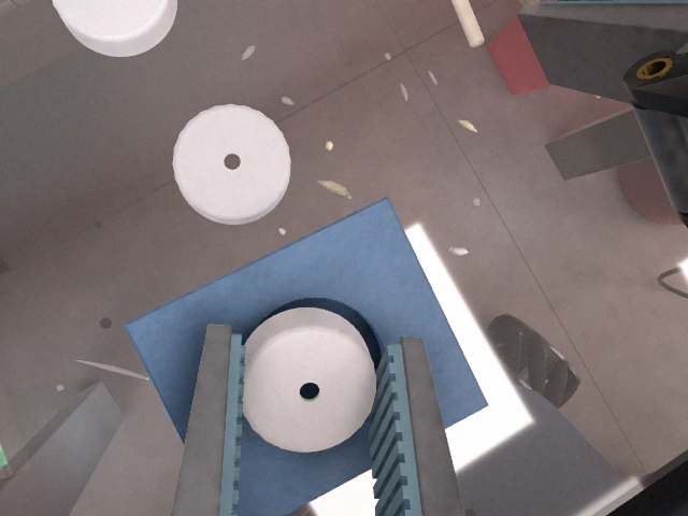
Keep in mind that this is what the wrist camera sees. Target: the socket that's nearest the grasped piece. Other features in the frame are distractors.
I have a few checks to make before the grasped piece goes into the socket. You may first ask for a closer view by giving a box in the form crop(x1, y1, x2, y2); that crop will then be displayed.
crop(130, 170, 450, 490)
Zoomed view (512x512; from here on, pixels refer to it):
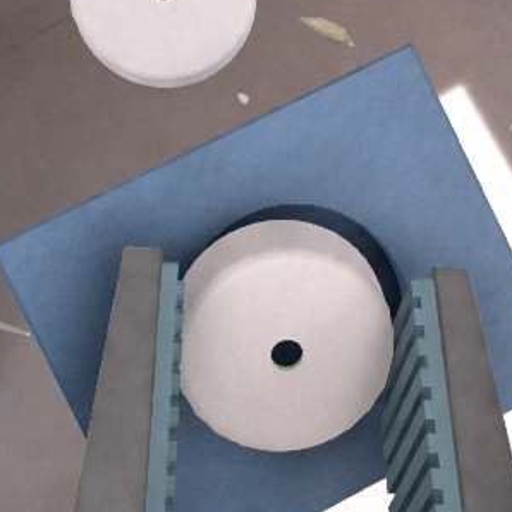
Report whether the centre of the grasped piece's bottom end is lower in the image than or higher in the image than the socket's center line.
Higher
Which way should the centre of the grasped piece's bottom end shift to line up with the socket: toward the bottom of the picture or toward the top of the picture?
Down
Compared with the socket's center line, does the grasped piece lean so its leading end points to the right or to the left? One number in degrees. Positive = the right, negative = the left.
-1
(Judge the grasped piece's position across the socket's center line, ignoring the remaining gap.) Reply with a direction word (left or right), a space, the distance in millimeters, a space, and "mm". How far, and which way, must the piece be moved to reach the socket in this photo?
right 2.8 mm
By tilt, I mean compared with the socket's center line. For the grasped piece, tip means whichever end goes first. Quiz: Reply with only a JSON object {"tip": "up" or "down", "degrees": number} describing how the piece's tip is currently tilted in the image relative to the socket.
{"tip": "up", "degrees": 14}
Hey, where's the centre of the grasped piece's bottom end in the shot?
[279, 321]
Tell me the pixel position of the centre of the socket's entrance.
[295, 321]
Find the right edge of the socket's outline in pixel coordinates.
[411, 319]
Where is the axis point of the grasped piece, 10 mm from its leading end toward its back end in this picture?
[286, 350]
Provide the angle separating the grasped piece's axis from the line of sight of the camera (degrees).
23 degrees
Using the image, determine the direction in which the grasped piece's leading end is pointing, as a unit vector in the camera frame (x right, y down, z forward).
[-0.14, -0.23, 0.96]
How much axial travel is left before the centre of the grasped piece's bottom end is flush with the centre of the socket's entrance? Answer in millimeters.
Unclear from nearly end-on: about 2 to 19 mm. A look from the side would settle it.
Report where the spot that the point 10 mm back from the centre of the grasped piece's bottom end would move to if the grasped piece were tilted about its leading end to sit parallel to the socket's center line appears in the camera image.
[284, 332]
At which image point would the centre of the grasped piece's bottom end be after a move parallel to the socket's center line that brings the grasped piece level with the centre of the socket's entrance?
[276, 316]
